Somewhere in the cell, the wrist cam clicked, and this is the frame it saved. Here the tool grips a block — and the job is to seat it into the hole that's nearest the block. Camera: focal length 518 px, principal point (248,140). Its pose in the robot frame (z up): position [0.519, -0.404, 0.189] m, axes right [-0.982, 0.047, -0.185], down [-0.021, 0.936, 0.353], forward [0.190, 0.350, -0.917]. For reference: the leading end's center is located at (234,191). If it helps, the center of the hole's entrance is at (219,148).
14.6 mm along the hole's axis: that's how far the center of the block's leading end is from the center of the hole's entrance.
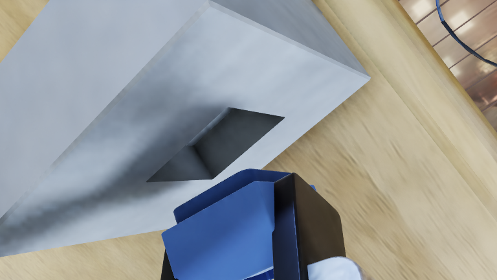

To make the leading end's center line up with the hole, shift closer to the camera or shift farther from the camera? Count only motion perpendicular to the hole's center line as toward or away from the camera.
Farther

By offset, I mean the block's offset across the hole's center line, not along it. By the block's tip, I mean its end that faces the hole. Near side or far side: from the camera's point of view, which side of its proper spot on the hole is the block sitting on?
Near side

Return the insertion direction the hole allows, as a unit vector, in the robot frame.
[0.58, -0.65, -0.49]

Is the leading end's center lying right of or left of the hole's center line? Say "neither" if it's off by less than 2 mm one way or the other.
Left

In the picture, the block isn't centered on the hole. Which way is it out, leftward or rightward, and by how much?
Leftward, 2.6 mm

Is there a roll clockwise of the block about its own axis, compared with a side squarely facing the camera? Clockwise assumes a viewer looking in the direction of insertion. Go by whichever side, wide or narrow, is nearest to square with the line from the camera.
No

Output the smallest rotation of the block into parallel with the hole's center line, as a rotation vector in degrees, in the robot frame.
[0, -6, 8]
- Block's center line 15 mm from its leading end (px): (253,244)
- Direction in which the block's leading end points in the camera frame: [-0.35, -0.88, 0.33]
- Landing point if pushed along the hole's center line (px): (208,148)
